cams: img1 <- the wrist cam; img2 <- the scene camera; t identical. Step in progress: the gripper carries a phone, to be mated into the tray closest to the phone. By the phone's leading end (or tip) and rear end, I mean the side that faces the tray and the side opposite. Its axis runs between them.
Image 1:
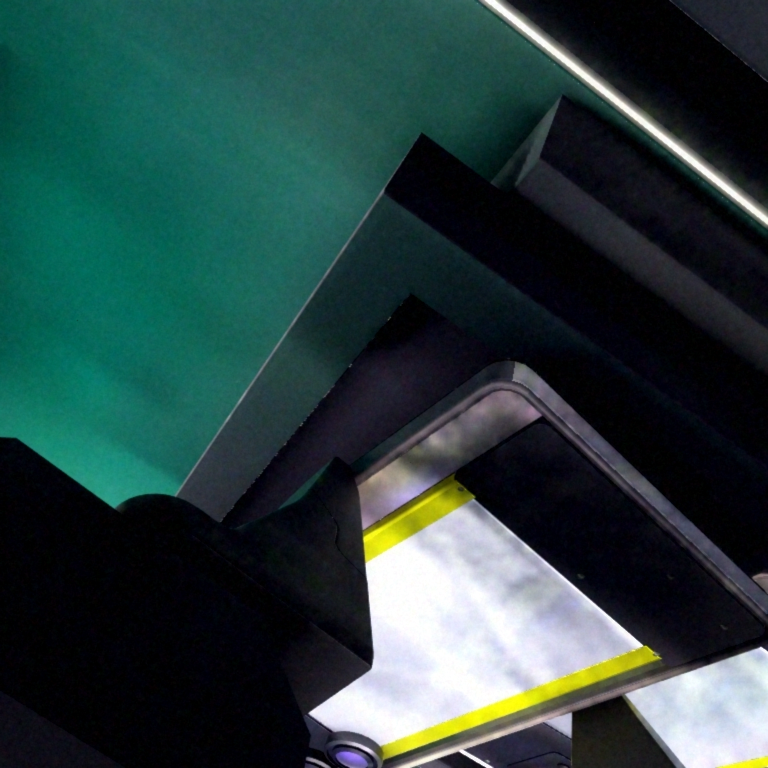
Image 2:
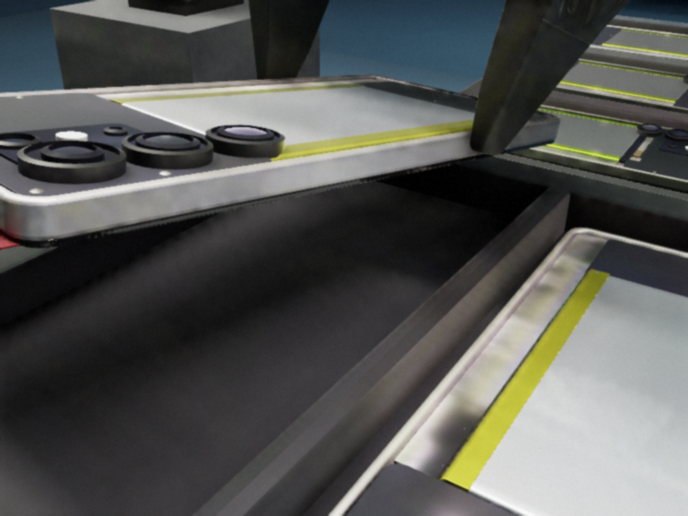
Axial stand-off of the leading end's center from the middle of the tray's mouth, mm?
26.2 mm
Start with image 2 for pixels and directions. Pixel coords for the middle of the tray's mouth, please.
[252, 258]
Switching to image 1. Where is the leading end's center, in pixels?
[360, 637]
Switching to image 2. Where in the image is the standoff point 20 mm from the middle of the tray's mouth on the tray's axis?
[247, 185]
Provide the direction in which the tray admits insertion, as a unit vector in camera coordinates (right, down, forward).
[-0.01, 0.88, 0.48]
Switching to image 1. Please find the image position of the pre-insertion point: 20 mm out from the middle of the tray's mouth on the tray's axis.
[359, 640]
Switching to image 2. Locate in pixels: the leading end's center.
[266, 141]
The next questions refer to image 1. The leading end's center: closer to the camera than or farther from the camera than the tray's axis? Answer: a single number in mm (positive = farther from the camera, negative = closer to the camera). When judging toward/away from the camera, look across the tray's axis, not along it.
-14.6
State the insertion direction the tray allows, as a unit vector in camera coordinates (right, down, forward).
[0.31, -0.65, 0.69]
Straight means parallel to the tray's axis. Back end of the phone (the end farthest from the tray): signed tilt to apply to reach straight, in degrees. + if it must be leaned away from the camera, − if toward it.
8.1°
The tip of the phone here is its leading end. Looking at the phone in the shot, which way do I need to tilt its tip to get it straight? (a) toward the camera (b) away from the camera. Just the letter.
a
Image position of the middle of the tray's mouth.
[383, 577]
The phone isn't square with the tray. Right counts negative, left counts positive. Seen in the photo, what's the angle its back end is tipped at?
-3.2°
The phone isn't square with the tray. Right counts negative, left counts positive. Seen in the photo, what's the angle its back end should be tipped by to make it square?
3.2°
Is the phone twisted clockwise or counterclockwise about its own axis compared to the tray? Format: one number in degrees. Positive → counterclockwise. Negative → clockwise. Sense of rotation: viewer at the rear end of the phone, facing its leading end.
-9.6
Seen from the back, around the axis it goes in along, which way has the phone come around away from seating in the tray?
Clockwise
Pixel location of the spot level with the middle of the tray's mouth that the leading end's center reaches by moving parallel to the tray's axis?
[392, 550]
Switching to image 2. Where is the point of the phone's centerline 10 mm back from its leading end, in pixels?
[269, 101]
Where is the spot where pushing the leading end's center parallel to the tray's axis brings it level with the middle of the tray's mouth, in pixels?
[270, 233]
